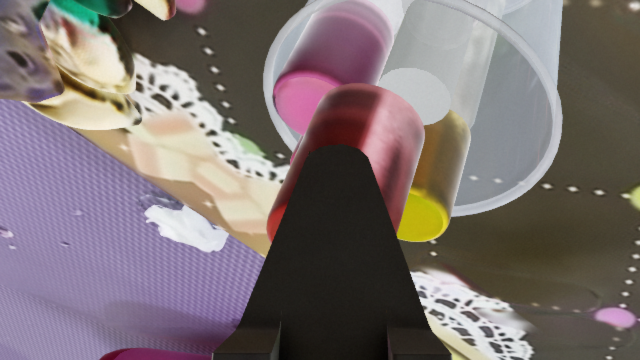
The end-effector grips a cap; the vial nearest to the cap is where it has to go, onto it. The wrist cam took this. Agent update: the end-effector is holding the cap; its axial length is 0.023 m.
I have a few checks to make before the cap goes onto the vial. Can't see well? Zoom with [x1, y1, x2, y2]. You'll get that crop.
[290, 0, 570, 280]
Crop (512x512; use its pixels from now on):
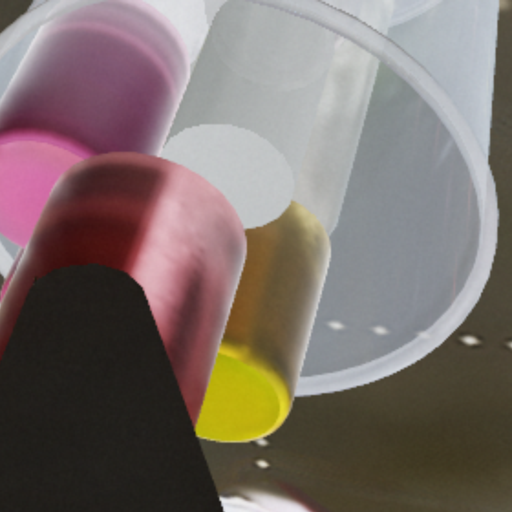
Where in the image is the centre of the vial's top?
(225, 178)
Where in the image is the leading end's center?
(145, 231)
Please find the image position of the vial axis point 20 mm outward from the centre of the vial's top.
(169, 340)
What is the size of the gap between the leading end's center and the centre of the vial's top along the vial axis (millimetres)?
13.1
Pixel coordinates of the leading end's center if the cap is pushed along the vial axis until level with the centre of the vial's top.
(184, 130)
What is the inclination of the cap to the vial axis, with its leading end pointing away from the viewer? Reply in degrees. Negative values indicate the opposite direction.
0
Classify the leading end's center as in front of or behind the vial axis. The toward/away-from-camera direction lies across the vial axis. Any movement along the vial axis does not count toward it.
In front
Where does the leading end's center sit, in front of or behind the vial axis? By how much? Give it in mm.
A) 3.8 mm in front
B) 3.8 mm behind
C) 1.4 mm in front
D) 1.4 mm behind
A
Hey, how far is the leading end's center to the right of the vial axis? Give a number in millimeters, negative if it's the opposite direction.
-4.8
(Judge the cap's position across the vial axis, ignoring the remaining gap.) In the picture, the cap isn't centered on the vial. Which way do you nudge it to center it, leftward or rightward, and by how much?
Rightward, 4.8 mm
